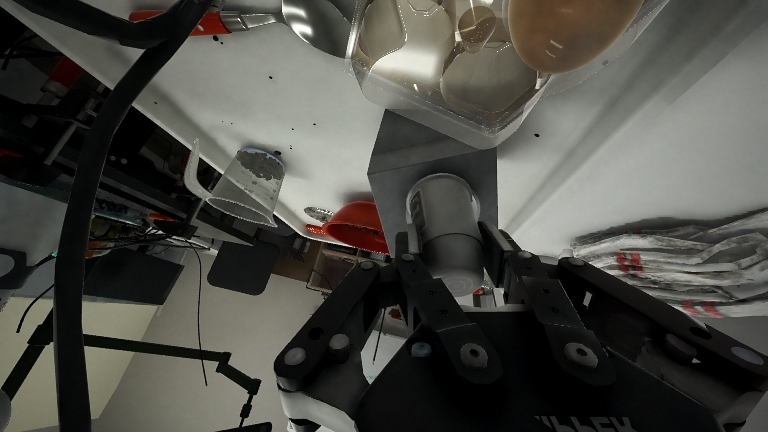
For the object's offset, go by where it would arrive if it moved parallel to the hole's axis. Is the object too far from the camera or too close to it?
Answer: Too close to the camera, by 15.4 mm.

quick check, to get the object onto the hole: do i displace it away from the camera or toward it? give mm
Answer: away from the camera, 15.4 mm

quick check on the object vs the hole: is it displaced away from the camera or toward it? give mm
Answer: toward the camera, 15.4 mm

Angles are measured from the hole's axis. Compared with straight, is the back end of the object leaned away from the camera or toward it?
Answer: Away from the camera

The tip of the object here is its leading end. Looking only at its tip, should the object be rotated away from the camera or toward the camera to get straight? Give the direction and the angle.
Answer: Away from the camera, 10°
